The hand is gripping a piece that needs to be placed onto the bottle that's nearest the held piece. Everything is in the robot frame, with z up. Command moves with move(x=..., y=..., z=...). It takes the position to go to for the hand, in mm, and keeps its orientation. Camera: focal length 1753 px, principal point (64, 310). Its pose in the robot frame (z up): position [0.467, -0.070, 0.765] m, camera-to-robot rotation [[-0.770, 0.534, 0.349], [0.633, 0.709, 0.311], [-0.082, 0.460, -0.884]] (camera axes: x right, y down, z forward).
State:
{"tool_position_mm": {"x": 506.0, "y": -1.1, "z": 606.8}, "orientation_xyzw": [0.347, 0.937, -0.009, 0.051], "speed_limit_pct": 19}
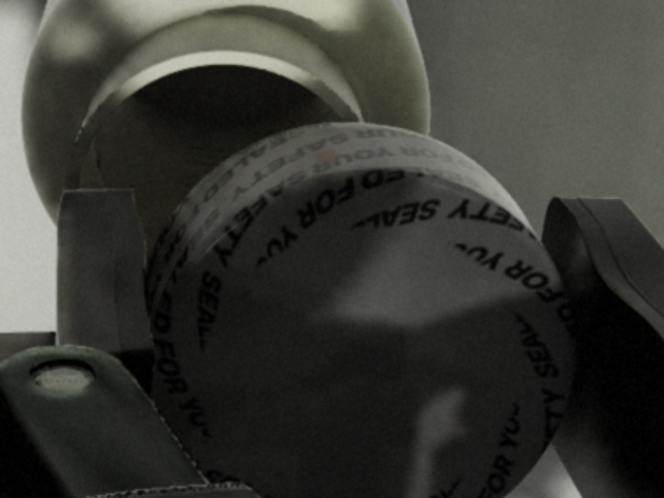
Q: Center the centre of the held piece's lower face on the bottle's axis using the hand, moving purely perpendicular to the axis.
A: move(x=510.6, y=-13.0, z=606.8)
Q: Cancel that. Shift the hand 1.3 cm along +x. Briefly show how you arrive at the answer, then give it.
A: Now at {"x": 506.0, "y": -1.1, "z": 606.8}
Move by {"x": 13.0, "y": 0.0, "z": 0.0}
x: 506.0 + 13.0 = 519.0
y: -1.1 + 0.0 = -1.1
z: 606.8 + 0.0 = 606.8
So: move(x=519.0, y=-1.1, z=606.8)
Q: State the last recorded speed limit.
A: 19%
